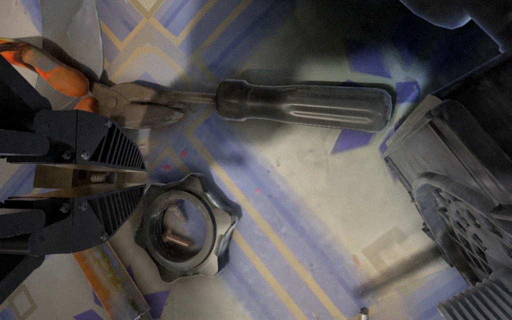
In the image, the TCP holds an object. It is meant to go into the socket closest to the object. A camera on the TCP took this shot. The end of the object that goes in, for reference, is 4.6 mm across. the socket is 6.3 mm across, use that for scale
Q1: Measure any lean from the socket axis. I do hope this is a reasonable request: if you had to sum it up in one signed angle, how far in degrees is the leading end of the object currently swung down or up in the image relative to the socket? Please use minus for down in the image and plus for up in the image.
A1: -3°
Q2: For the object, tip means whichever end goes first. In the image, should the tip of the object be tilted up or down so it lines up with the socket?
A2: up
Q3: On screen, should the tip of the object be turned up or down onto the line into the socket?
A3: up
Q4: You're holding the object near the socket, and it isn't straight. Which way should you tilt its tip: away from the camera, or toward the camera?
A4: away
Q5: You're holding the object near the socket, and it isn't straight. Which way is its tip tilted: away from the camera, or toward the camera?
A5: toward
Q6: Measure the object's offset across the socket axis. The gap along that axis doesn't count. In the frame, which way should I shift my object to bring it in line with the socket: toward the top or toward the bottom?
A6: top
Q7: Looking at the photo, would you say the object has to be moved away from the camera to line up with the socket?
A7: No
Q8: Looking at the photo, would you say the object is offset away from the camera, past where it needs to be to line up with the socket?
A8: Yes
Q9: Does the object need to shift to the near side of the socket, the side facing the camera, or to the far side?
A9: near
